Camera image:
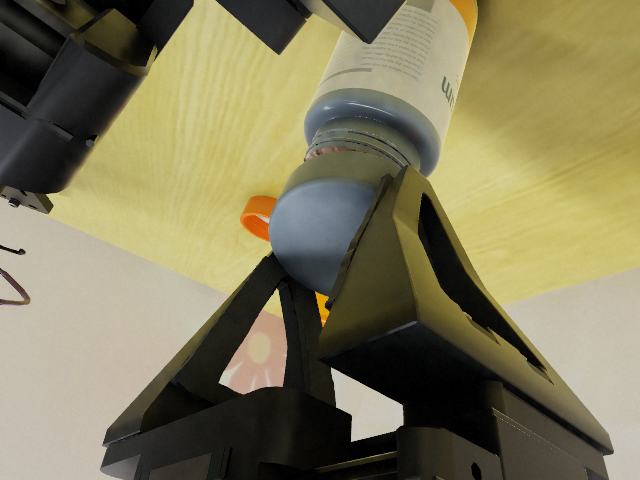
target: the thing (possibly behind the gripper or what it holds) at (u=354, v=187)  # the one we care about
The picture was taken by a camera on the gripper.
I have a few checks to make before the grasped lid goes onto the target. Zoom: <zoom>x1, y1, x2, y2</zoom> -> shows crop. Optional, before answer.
<zoom>190, 70, 450, 330</zoom>
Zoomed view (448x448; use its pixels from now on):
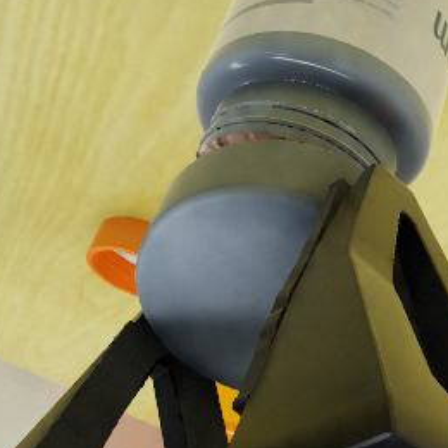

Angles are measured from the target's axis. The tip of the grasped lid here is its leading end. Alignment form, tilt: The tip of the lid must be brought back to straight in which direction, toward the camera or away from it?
The tip must be brought back 23.8° toward the camera.

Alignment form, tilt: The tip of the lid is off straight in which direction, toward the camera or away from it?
The tip is off straight by 23.8° away from the camera.

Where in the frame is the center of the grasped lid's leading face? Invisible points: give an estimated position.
x=281, y=252

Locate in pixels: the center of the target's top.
x=283, y=202

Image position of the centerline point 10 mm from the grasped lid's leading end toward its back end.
x=271, y=284

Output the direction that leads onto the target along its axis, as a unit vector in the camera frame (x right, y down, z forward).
[0.31, -0.86, 0.41]

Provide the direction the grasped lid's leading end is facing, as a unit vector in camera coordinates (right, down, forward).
[0.23, -0.63, 0.74]

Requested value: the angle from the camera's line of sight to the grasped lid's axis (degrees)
38.2

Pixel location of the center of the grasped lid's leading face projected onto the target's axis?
x=267, y=248

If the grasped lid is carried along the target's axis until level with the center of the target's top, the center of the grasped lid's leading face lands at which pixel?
x=297, y=206

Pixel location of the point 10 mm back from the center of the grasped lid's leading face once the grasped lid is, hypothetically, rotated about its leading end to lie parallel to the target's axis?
x=266, y=296
